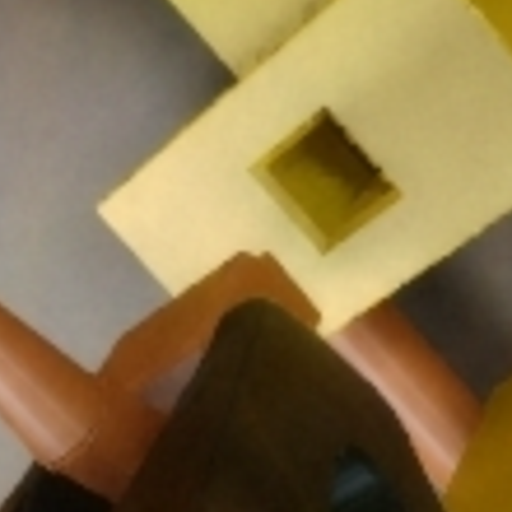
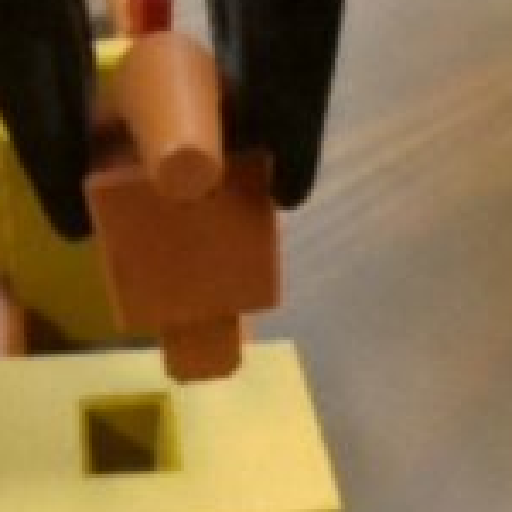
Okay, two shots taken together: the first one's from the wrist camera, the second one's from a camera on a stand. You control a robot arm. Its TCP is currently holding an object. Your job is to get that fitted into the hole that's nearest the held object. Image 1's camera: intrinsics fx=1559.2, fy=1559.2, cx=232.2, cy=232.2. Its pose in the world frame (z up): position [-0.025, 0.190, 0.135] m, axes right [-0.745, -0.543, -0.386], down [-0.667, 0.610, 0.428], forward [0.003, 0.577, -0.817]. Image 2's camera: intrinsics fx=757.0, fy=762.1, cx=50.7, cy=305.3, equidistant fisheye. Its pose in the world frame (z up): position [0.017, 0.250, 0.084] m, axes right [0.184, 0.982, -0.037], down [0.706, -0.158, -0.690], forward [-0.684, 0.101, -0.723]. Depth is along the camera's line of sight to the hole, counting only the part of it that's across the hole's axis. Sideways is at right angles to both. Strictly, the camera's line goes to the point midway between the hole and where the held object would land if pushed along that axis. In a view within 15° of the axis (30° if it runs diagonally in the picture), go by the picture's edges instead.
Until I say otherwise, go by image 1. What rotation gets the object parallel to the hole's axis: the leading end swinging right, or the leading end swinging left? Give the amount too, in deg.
Right, 6°

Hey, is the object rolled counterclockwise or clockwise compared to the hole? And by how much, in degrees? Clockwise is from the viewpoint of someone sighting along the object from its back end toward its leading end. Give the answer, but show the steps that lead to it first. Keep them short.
Across its leading end, its midline runs from (244, 264) to (291, 320)
Matched to the hole, that would run from (242, 266) to (293, 319)
So it's rolled about 4° clockwise
Answer: Clockwise, 4°

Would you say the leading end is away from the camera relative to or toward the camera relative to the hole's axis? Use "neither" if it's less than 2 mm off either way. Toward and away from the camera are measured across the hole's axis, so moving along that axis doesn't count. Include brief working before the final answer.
Image 1: leading end at (268, 292), hole at (324, 182)
Image 2: leading end at (202, 362), hole at (128, 433)
Let g be the gap along the axis, d the offset away from image 1's camera, and s the offset to the right in image 1
s ≈ 2.4 mm
In image 1 it looks 10.9 mm out along the axis: 0.52 g + 0.85 d - 0.01 s = 10.9
In image 2 it looks 7.5 mm across the axis (right is positive): 0.93 d - 0.36 s = 7.5
Solving: g = 6.3 mm, d = 9.0 mm
Answer: Away

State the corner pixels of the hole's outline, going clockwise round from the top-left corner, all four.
(254, 170), (325, 113), (396, 194), (323, 248)

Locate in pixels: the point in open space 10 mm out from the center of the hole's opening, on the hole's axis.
(284, 229)

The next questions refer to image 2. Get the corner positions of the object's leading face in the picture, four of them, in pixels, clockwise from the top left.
(169, 344), (229, 336), (237, 382), (174, 390)

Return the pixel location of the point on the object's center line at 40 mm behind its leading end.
(150, 6)

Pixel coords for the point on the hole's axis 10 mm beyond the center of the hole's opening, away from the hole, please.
(132, 377)

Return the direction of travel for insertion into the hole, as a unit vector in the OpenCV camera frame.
[0.04, 0.69, 0.72]

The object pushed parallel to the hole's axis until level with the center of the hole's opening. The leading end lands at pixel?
(196, 398)

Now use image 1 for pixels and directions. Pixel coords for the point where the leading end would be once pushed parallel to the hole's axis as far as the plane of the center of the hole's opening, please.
(293, 261)

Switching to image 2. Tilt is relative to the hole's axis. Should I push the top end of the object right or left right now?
Right
